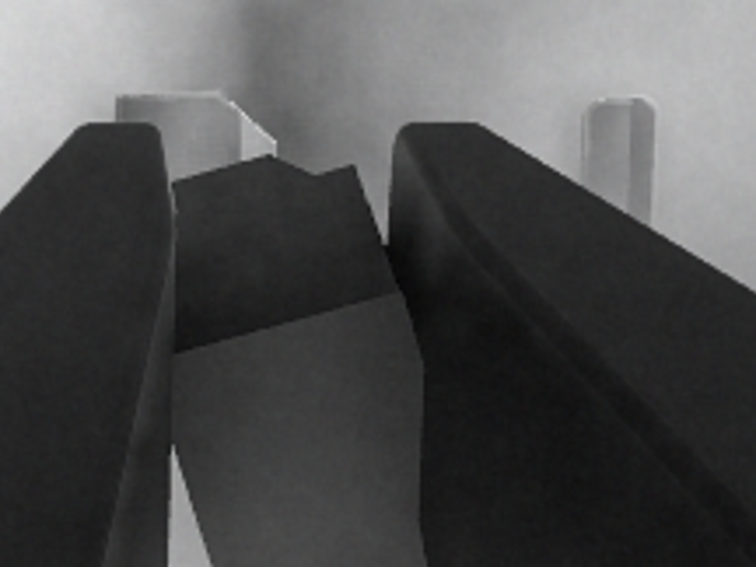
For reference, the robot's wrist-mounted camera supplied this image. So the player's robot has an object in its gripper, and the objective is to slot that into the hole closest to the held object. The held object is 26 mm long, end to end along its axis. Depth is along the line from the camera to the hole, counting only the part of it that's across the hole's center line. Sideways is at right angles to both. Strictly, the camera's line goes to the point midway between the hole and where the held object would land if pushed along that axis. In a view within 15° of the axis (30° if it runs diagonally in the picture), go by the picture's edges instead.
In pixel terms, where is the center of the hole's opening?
[191, 233]
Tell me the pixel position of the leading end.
[276, 290]
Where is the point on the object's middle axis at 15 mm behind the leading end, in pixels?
[306, 412]
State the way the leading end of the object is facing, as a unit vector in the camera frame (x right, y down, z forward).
[0.01, -0.24, 0.97]
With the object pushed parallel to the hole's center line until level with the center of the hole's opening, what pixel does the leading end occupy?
[242, 228]
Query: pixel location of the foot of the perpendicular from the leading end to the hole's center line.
[221, 294]
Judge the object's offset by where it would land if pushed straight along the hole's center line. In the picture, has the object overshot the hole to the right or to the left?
It has overshot to the right.
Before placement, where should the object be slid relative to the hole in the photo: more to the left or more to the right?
It should be slid more to the left.
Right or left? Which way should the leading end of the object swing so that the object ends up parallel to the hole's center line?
left
